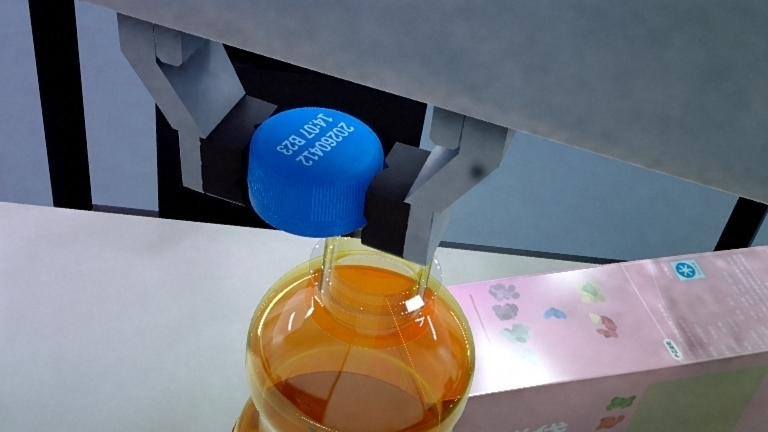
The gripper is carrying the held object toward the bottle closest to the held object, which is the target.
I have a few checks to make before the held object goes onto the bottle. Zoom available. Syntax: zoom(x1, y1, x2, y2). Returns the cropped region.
zoom(90, 20, 480, 410)
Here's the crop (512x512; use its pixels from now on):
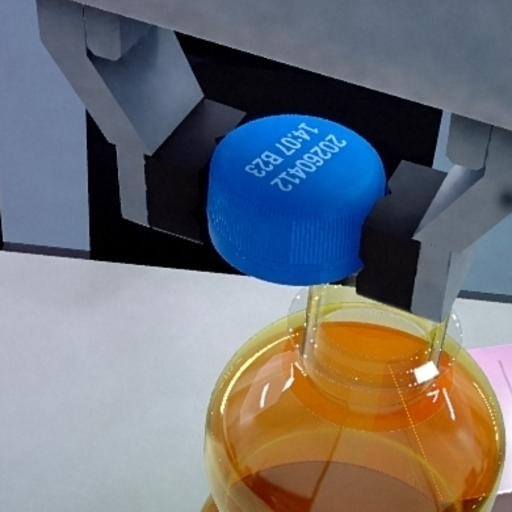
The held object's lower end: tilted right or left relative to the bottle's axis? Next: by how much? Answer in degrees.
1 degree right
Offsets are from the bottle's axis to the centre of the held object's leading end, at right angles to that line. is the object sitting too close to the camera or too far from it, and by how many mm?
too close to the camera, 5 mm
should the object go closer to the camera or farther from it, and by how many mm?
farther from the camera, 5 mm
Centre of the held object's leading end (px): [294, 230]
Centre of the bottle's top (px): [377, 313]
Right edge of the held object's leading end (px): [378, 240]
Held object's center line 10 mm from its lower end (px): [298, 182]
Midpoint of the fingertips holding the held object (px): [297, 253]
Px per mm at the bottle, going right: 5.6
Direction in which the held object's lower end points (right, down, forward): [-0.11, 0.75, 0.66]
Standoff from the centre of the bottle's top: 0.021 m
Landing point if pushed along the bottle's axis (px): [284, 321]
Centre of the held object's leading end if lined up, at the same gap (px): [392, 222]
